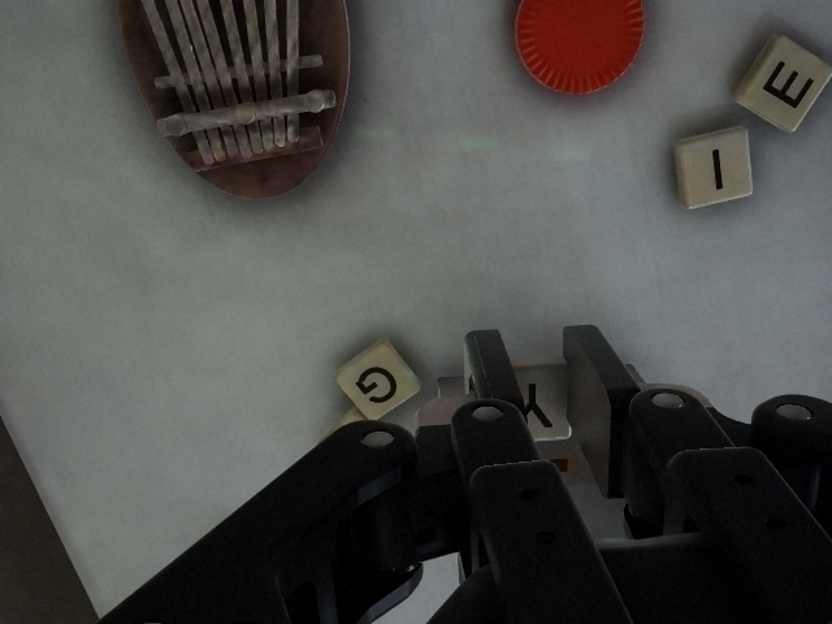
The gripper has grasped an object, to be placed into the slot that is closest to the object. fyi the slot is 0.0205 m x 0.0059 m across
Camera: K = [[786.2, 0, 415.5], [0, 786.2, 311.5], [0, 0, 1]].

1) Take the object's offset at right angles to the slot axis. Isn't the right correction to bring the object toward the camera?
No

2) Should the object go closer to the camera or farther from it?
Farther

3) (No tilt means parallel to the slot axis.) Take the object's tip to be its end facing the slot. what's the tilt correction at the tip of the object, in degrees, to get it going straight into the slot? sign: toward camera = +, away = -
+2°

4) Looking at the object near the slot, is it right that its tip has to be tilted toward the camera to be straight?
Yes
